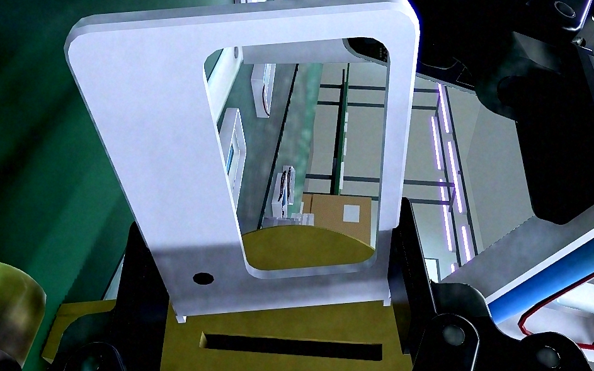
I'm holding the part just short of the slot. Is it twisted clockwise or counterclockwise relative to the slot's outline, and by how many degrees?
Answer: Counterclockwise, 9 degrees.
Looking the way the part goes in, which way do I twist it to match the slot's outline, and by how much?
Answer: Clockwise, 9°
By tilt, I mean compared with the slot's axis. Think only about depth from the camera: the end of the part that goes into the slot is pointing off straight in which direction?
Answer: Toward the camera
